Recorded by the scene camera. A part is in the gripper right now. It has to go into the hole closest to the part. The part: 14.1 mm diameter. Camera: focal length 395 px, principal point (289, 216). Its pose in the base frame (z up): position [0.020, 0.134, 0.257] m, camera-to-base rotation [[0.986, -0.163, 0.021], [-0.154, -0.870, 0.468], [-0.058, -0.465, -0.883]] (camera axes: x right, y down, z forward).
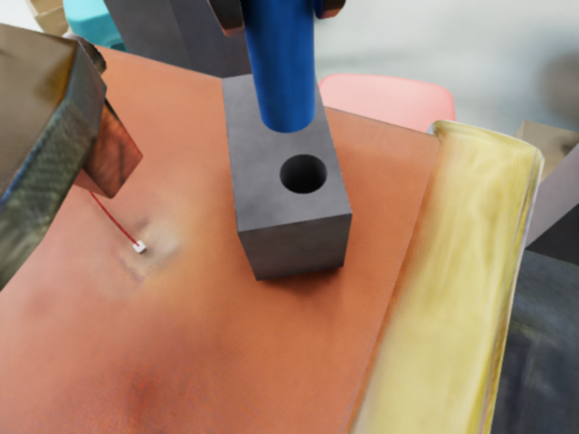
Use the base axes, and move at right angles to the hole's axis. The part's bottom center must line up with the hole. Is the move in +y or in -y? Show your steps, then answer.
Move right ≈ 3.2 mm, along [0.99, -0.11, 0.00]
Move away from the camera ≈ -1.2 mm, along [0.11, 0.99, 0.00]
y: 3.2 × -0.11 + -1.2 × 0.99 = -1.5 mm
=> -y

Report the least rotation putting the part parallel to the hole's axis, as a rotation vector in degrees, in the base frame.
[1, 1, 0]

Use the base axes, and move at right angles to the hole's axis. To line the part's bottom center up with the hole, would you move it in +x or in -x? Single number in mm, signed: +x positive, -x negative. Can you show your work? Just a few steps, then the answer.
Move right ≈ 3.2 mm, along [0.99, -0.11, 0.00]
Move away from the camera ≈ -1.2 mm, along [0.11, 0.99, 0.00]
x: 3.2 × 0.99 + -1.2 × 0.11 = 3.0 mm
=> 3.0

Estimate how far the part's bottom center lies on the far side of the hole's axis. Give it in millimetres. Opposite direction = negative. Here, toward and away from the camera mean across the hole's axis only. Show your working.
Bottom at (288, 114), hole at (303, 173)
Gap along the axis ≈ 26.0 mm
Pushed straight in, it lands at (293, 171)
Its miss has a component of 3.1 px away from the camera
Scale that way ≈ 2.64 px/mm
Offset = 3.1 / 2.64 = 1.2 mm
=> 1.2

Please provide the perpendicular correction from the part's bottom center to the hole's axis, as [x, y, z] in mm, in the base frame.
[3.0, -1.5, 0.0]

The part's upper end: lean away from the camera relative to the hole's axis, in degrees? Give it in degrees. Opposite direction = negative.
1

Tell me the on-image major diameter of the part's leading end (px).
55 px

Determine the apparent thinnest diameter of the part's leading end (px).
41 px

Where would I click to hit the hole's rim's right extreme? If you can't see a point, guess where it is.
(327, 171)

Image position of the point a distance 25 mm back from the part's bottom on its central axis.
(278, 27)

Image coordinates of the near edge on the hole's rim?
(304, 193)

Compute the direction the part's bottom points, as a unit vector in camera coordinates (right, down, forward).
[0.07, 0.48, 0.88]

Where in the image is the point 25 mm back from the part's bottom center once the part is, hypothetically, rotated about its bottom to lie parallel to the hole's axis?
(280, 28)
